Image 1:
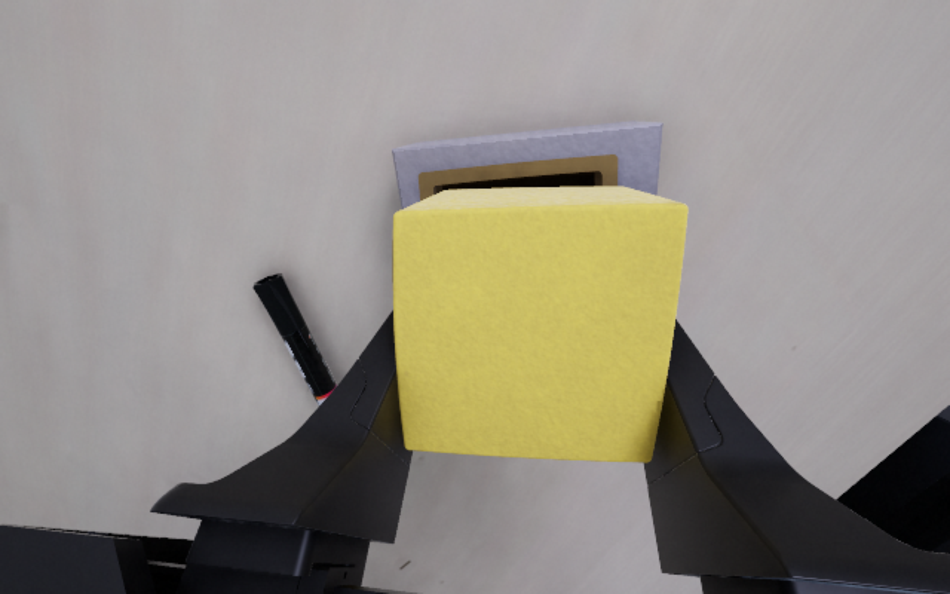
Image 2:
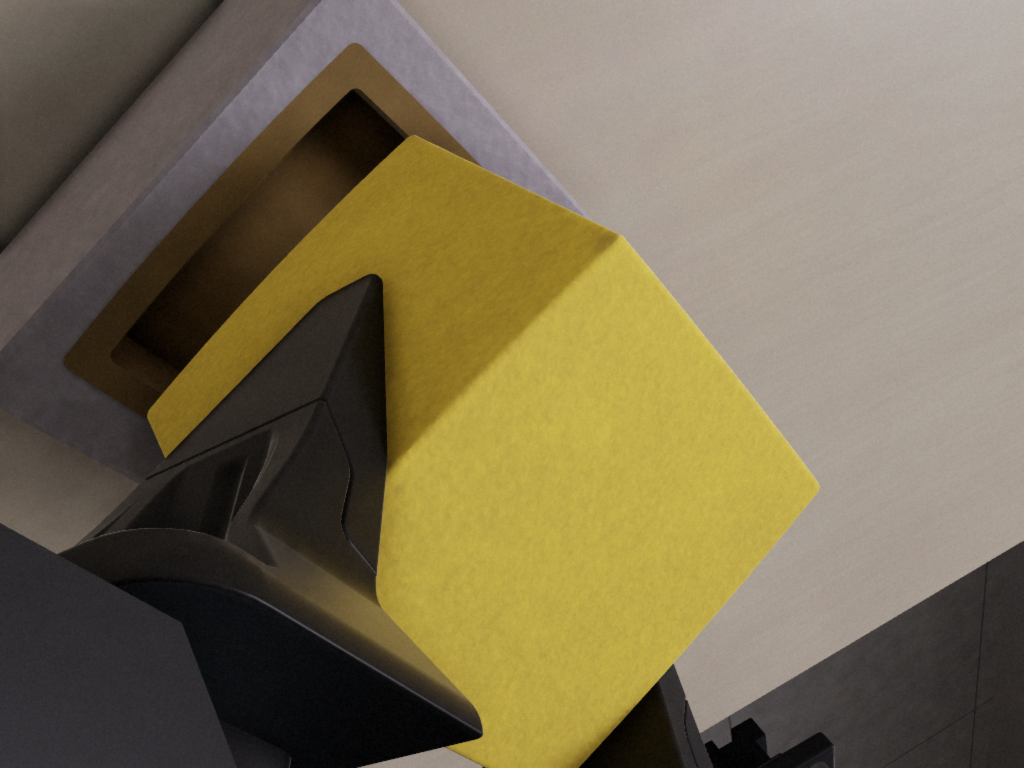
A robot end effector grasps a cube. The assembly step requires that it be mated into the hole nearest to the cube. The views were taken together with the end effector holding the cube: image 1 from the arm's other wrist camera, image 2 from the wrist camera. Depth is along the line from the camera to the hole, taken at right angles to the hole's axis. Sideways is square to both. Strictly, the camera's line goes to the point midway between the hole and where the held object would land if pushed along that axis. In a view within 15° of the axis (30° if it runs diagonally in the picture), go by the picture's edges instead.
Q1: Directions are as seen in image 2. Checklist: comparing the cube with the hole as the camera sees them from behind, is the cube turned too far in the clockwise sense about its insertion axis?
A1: Yes
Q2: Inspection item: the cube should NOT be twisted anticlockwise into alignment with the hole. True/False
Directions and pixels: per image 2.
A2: False
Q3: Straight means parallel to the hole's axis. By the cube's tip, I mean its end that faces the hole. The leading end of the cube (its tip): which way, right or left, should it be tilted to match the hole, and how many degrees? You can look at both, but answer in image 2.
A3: Right, 5°
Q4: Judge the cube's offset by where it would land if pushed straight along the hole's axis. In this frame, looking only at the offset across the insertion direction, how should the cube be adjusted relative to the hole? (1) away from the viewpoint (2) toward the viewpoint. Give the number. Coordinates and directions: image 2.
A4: 2
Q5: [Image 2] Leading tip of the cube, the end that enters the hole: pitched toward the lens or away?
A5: Away
